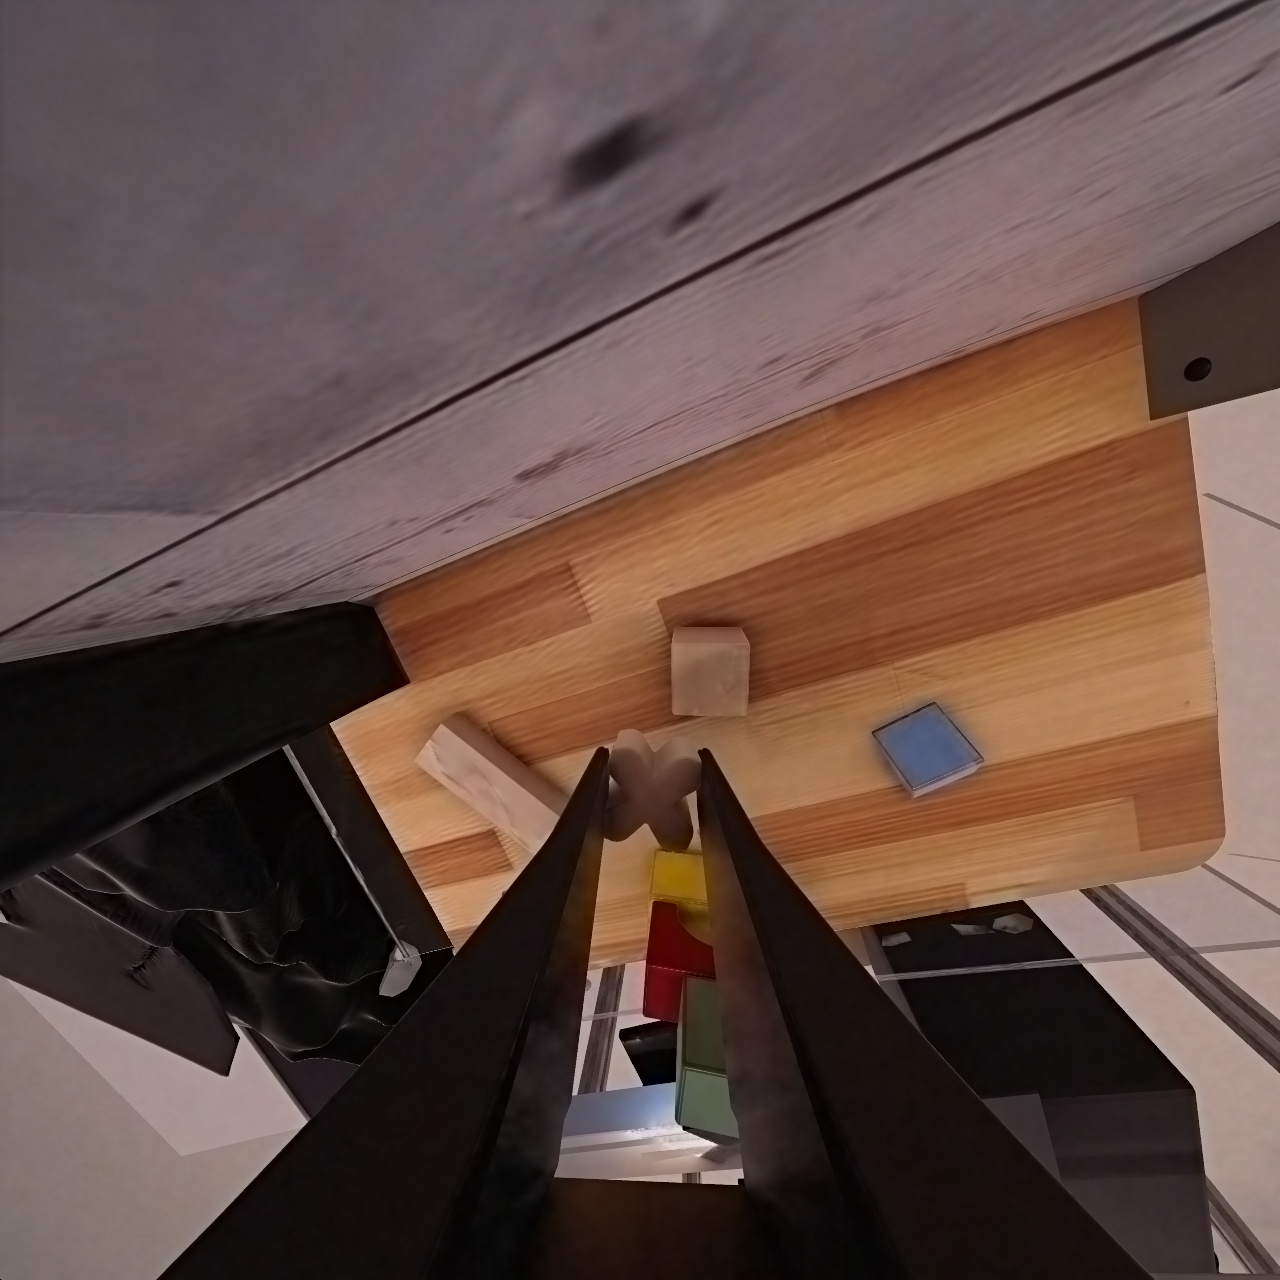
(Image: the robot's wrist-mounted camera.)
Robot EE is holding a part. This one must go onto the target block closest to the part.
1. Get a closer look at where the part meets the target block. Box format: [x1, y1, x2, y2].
[490, 580, 830, 920]
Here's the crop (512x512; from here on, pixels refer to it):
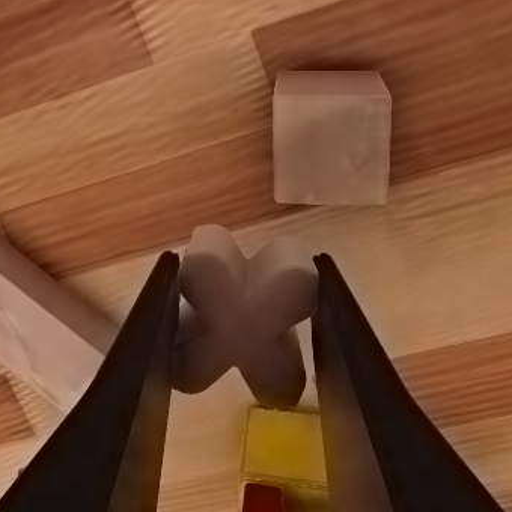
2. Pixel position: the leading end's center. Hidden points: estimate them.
(242, 287)
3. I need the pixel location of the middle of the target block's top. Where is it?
(331, 152)
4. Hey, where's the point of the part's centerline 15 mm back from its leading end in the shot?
(241, 312)
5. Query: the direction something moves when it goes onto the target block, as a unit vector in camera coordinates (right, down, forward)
[0.12, -0.25, 0.96]
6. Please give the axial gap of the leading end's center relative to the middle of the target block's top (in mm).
35.1
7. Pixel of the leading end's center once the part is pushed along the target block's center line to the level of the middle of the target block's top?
(255, 215)
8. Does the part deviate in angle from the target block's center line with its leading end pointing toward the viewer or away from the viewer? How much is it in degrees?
15 degrees away
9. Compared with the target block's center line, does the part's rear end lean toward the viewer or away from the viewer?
Toward
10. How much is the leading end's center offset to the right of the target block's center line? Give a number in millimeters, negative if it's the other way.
-19.1
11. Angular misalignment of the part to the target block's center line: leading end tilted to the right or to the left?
Left
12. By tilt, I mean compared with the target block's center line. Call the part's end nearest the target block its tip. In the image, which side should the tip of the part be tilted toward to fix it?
Right
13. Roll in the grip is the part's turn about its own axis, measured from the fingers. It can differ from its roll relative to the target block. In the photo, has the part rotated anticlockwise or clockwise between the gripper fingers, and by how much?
It has rotated 8° clockwise between the fingers.
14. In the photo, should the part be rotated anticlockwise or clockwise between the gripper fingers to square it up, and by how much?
It should be rotated 8° anticlockwise between the fingers.
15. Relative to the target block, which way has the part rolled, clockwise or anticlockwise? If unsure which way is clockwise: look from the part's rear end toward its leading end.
Clockwise
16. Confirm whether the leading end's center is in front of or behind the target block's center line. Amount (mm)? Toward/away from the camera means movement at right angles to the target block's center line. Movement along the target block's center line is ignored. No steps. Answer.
19.2 mm behind
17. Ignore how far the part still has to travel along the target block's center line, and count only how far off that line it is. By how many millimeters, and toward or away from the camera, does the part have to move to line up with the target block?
19.2 mm toward the camera.
